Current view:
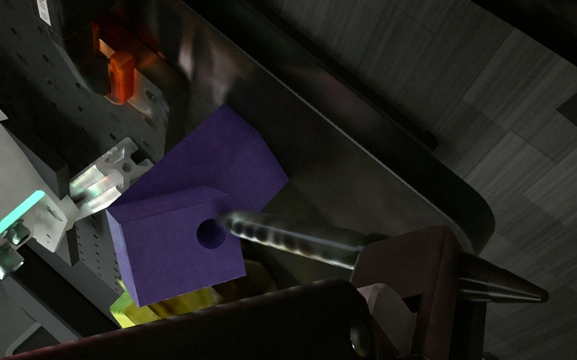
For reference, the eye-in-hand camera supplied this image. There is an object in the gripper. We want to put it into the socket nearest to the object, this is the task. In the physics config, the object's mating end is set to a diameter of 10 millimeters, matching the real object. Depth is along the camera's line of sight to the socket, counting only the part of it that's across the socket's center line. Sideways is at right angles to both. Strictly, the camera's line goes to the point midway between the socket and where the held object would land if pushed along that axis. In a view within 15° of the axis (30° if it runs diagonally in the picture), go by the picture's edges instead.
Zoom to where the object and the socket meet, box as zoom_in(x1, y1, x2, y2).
zoom_in(150, 190, 250, 290)
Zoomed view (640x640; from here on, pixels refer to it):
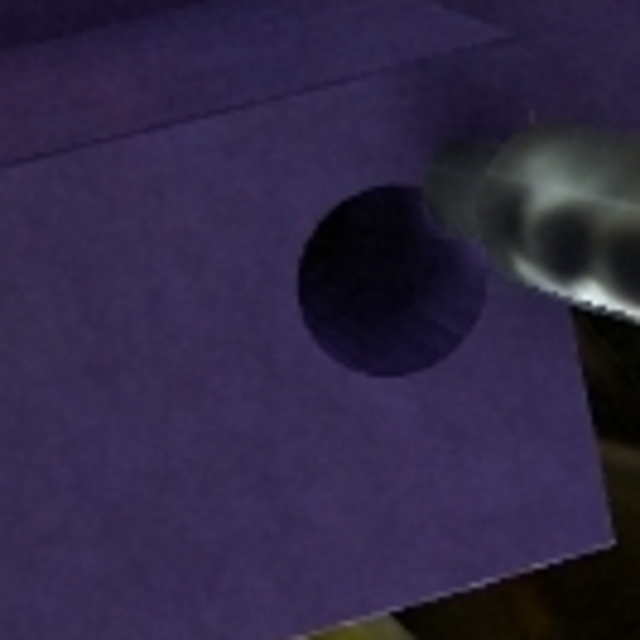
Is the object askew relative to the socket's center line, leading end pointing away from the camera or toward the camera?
Toward
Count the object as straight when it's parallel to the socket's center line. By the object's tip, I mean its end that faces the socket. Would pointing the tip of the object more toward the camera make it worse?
Yes
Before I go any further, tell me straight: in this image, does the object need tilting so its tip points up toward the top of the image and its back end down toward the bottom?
Yes
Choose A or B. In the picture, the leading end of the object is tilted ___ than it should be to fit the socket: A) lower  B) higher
A
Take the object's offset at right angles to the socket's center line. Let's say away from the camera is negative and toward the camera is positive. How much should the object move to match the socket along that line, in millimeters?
+1 mm
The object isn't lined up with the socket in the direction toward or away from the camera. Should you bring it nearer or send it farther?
Nearer
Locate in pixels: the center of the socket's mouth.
[393, 281]
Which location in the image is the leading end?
[471, 186]
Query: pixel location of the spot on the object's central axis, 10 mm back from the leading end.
[538, 203]
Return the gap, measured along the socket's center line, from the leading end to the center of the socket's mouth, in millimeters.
2
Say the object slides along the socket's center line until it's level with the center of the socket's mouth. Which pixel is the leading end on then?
[462, 182]
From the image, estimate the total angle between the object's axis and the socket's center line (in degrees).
6
